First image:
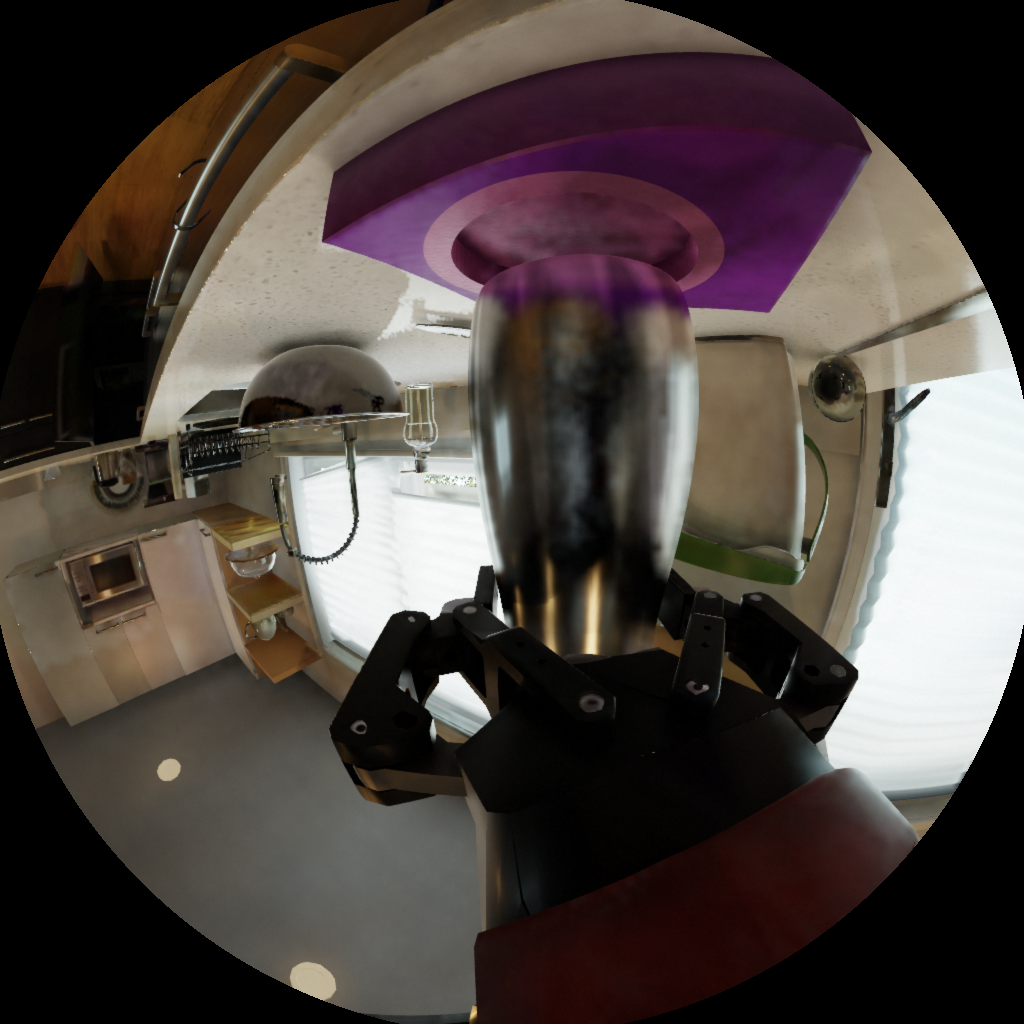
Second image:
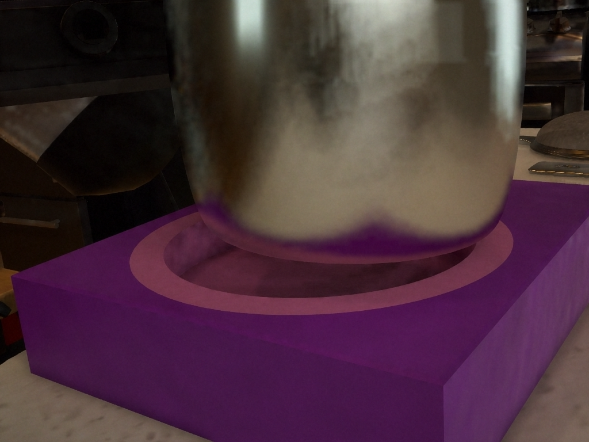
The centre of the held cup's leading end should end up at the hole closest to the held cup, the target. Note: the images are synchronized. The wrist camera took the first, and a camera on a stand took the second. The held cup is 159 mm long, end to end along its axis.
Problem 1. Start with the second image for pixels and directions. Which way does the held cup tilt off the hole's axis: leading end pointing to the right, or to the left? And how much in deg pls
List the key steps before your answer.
Leading end at (348, 216)
50 mm back along its center line: (347, 23)
If it were straight, that would be at (337, 24)
The difference has a component of 9.9 px to the right
At about 4.04 px/mm, that's 9.9 / 4.04 = 2.5 mm
Its back end leans asin(2.5 / 50) = 3° that way, so its leading end points to the left
=> 3° left
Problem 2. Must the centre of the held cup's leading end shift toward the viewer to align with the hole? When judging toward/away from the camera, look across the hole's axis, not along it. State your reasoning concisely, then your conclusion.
The second image: leading end at (348, 216), hole at (317, 237)
The first image: leading end at (580, 292), hole at (576, 260)
Let g be the gap along the axis, d the offset away from the second image's camera, and s the offset to the right in the second image
s ≈ 8.8 mm
In the second image it looks 4.9 mm out along the axis: 0.95 g + 0.32 d - 0.01 s = 4.9
In the first image it looks 0.9 mm across the axis (right is positive): 0.66 d + 0.75 s = 0.9
Solving: g = 8.2 mm, d = -8.6 mm
=> No
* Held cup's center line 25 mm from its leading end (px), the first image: (584, 353)
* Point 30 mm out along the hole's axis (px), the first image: (579, 337)
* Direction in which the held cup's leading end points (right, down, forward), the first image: [-0.05, -0.96, -0.27]
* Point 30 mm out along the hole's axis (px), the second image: (310, 132)
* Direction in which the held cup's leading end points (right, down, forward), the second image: [0.03, 0.95, 0.30]
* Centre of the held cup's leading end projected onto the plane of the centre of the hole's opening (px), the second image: (349, 245)
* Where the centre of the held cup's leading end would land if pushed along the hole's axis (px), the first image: (579, 273)
